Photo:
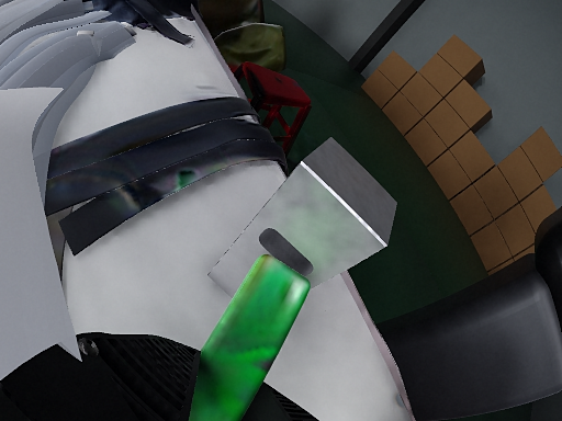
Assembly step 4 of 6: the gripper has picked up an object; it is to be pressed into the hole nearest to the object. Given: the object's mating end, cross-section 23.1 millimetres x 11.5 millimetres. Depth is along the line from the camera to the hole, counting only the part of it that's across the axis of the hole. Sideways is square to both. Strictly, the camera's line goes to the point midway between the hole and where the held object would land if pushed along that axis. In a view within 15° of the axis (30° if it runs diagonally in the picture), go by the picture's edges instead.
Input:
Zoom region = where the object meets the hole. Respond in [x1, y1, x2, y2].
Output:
[50, 81, 390, 421]
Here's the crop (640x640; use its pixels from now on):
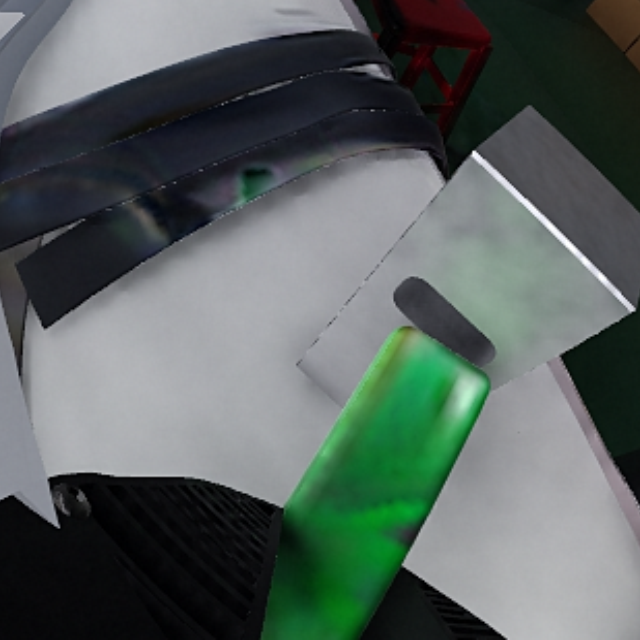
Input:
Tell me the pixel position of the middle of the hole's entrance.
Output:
(443,325)
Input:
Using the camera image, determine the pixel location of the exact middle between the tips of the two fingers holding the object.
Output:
(302,594)
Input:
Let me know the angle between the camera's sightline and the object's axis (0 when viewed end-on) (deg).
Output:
67°
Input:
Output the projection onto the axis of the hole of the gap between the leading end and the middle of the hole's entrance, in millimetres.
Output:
2.2 mm
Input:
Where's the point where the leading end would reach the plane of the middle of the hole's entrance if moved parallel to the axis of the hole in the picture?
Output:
(449,345)
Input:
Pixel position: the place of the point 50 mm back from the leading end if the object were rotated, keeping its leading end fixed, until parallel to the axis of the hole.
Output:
(290,556)
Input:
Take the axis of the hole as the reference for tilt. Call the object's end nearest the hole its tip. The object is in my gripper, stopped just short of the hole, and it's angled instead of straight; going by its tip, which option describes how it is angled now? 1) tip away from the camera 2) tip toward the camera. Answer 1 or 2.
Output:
2
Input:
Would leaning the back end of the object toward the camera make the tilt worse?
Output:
No
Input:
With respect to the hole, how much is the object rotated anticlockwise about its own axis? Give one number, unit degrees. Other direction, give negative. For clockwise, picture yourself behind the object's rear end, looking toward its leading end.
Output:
6
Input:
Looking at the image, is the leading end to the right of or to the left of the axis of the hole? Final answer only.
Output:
right
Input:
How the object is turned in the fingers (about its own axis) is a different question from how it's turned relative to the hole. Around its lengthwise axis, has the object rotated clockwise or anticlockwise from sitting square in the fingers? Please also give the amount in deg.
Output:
anticlockwise, 7°
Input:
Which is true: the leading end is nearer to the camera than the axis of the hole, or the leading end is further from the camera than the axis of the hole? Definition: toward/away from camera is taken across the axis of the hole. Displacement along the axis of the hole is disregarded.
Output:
further
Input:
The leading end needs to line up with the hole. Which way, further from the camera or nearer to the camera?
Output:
nearer
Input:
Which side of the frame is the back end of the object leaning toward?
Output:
Right
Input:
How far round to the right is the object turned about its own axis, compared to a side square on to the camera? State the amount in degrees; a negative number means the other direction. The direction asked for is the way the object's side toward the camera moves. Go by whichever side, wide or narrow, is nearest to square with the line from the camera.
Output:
9
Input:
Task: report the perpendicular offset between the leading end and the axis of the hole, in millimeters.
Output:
5.3 mm
